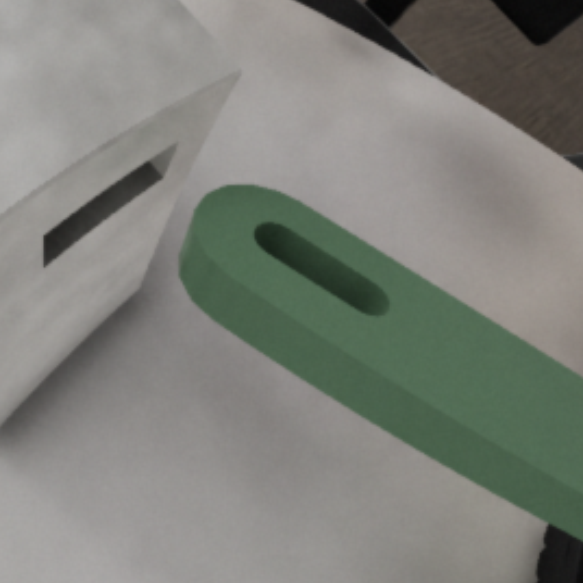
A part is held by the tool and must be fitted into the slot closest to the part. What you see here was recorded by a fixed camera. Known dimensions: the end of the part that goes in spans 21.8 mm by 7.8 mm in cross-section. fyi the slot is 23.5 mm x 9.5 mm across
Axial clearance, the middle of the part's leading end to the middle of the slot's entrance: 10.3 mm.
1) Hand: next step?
Tilt the part's tail end 13.0 deg toward the bottom of the picture and 5.6 deg away from the viewer, pivoting on its leading end. Turn it 17.0 deg anticlockwise, as seen from its tail end. Shift the part 7.4 mm toward the bottom of the picture. Then slide it straight in.
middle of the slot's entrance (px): [109, 202]
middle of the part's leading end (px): [197, 216]
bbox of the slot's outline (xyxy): [42, 140, 180, 270]
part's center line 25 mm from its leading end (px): [356, 317]
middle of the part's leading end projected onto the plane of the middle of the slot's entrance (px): [149, 162]
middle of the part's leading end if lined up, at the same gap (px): [158, 256]
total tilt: 14.1 deg
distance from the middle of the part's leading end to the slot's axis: 7.4 mm
